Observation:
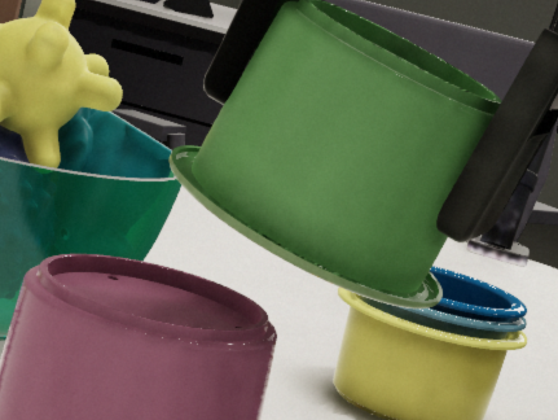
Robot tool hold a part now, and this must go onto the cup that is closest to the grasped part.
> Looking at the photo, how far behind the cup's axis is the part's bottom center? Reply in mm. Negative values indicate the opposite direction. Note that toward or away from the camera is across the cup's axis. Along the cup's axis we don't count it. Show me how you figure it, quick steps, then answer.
Bottom at (302,231), cup at (154,289)
Gap along the axis ≈ 16.6 mm
Pushed straight on, it lands at (279,318)
Its miss has a component of 2.5 px away from the viewer
Scale that way ≈ 1.27 px/mm
Offset = 2.5 / 1.27 = 2.0 mm
Final answer: 2.0
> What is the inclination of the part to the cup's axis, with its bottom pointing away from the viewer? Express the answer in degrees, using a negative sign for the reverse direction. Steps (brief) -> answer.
If it were straight, the part would be seen about 80° from end-on
It's seen about 77° from end-on
Its upper end leans 80 - 77 = 3° toward the viewer, so its bottom points away from the viewer
Final answer: 3
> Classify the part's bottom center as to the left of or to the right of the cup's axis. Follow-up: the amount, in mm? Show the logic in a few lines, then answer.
Bottom at (302,231), cup at (154,289)
Gap along the axis ≈ 16.6 mm
Pushed straight on, it lands at (279,318)
Its miss has a component of 128.1 px to the right
Scale that way ≈ 5.49 px/mm
Offset = 128.1 / 5.49 = 23.3 mm
Final answer: 23.3 mm right
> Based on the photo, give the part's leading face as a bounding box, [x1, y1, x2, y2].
[166, 155, 436, 313]
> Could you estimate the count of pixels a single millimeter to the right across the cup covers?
5.5
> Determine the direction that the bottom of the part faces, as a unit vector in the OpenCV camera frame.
[-0.45, 0.85, 0.29]
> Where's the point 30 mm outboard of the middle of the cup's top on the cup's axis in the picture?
(193,129)
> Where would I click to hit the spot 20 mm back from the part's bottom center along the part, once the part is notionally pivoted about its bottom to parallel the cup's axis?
(330,123)
